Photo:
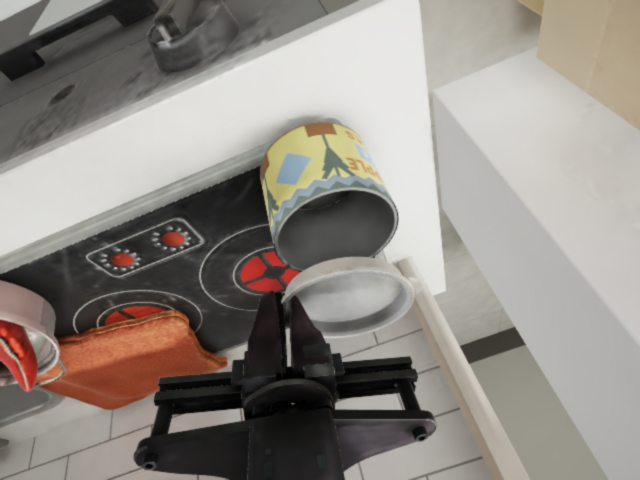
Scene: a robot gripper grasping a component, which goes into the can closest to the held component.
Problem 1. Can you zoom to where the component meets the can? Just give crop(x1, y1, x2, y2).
crop(230, 130, 440, 340)
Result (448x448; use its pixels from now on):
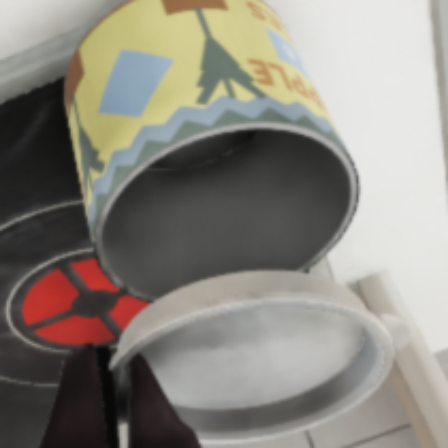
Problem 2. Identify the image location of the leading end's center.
x=243, y=344
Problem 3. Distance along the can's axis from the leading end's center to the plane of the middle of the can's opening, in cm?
2.12 cm
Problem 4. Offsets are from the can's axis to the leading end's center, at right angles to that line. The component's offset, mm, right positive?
-5.2 mm
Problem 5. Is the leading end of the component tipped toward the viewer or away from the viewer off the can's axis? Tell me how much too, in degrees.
0°
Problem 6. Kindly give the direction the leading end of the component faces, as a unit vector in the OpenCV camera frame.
[-0.11, -0.78, 0.62]
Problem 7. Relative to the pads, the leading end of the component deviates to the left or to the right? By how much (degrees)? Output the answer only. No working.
0°
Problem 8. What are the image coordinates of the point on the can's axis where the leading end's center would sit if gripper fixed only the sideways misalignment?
x=253, y=298
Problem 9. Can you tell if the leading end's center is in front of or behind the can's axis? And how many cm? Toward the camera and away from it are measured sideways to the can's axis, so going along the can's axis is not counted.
behind, 1.66 cm
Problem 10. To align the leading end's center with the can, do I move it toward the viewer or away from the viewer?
toward
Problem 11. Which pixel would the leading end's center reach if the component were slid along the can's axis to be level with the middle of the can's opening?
x=221, y=272
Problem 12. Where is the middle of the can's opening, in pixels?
x=228, y=225
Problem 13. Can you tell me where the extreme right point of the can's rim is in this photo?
x=351, y=185
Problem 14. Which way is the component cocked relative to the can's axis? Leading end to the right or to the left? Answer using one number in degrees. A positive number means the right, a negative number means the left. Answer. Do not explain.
7
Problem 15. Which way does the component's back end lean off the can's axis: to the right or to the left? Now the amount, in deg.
left, 7°
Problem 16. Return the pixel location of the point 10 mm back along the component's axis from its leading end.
x=250, y=382
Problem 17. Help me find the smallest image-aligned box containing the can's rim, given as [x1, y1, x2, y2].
[102, 129, 350, 302]
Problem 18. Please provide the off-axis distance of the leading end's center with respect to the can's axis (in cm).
1.74 cm
